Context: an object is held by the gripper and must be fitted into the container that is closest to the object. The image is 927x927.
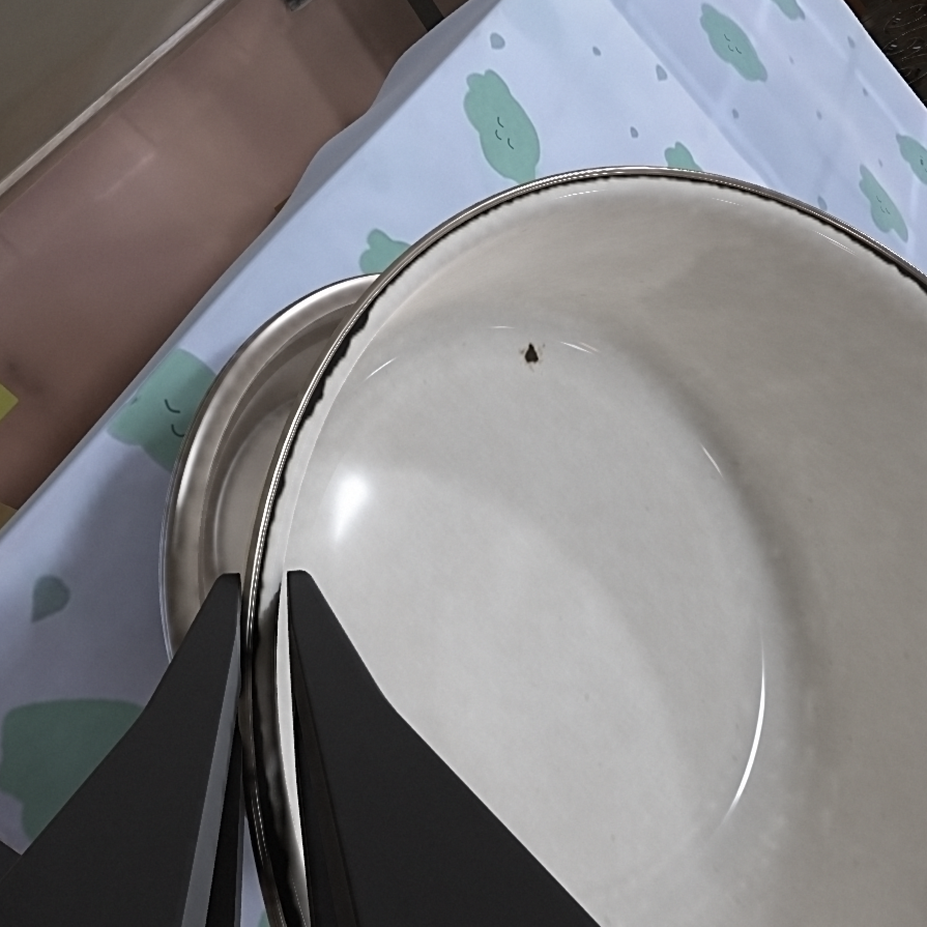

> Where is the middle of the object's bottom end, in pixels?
(527, 596)
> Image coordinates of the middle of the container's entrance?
(442, 545)
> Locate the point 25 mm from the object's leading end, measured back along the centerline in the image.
(591, 611)
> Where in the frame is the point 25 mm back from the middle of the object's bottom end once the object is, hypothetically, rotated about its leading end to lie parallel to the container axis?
(616, 614)
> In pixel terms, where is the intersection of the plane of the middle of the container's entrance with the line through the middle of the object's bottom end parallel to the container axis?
(407, 572)
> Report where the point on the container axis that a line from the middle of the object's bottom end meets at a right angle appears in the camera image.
(565, 562)
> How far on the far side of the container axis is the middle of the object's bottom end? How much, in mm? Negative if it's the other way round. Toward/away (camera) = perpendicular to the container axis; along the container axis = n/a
-12.4
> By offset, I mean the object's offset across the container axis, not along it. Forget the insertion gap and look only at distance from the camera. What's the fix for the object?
Move it away from the camera.
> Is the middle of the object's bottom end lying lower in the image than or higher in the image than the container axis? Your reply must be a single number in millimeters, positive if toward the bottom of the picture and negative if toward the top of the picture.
9.3
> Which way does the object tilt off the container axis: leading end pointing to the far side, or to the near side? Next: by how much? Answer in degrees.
Far side, 14°
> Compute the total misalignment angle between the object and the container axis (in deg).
14°
